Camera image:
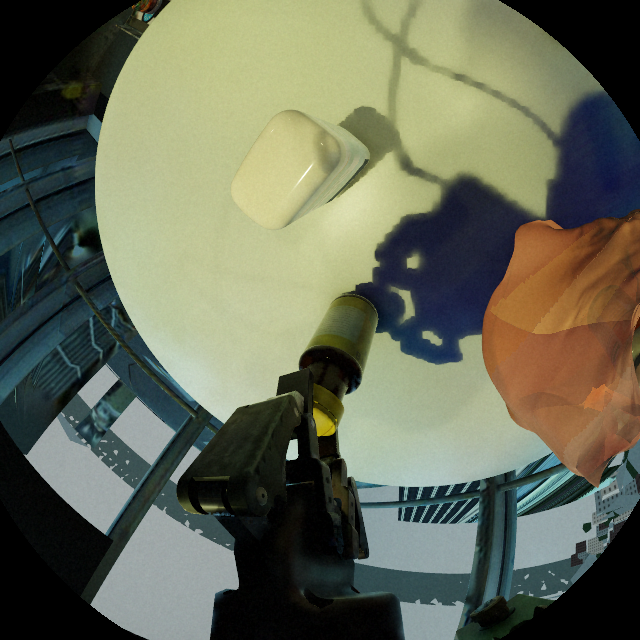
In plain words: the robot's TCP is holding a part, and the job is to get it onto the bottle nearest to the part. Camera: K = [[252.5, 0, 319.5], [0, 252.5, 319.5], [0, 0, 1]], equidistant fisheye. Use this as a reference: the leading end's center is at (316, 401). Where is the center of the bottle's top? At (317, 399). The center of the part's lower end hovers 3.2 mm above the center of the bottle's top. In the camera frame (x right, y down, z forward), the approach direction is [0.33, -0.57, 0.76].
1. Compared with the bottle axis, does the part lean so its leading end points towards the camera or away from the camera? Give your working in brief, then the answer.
If it were straight, the part would be seen about 58° from end-on
It's seen about 62° from end-on
Its back end leans 62 - 58 = 4° away from the camera, so its leading end points towards the camera
Answer: towards
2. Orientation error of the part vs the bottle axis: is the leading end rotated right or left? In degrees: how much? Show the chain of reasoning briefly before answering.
Leading end at (316, 401)
10 mm back along its center line: (310, 412)
If it were straight, that would be at (311, 413)
The difference has a component of 1.4 px left
At about 1.55 px/mm, that's 1.4 / 1.55 = 0.9 mm
Its back end leans asin(0.9 / 10) = 5° that way, so its leading end points right
Answer: right, 5°
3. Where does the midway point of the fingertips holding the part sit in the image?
(309, 396)
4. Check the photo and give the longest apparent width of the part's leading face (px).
59 px
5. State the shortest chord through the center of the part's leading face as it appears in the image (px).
28 px
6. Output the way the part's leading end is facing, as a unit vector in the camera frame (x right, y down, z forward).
[0.42, -0.58, 0.70]
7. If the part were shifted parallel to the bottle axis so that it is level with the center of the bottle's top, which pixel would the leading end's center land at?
(318, 397)
